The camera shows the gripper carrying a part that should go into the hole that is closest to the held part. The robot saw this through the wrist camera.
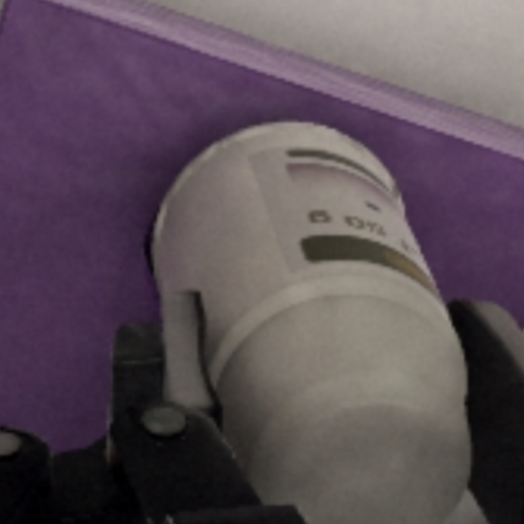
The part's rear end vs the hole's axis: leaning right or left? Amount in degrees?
right, 0.9 degrees
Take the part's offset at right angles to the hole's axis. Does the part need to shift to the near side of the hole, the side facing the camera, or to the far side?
far
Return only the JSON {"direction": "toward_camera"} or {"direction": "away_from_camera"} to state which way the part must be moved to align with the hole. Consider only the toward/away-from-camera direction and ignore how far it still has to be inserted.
{"direction": "away_from_camera"}
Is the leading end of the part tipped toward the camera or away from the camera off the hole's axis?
toward
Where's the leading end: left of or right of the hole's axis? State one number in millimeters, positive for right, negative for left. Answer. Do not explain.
3
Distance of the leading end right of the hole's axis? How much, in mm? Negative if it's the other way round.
3
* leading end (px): (277,242)
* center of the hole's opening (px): (266,268)
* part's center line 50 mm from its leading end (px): (327,391)
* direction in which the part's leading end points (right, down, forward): [0.02, -0.37, 0.93]
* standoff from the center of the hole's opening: 4 mm
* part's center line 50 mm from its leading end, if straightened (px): (316,372)
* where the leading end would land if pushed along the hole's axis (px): (274,233)
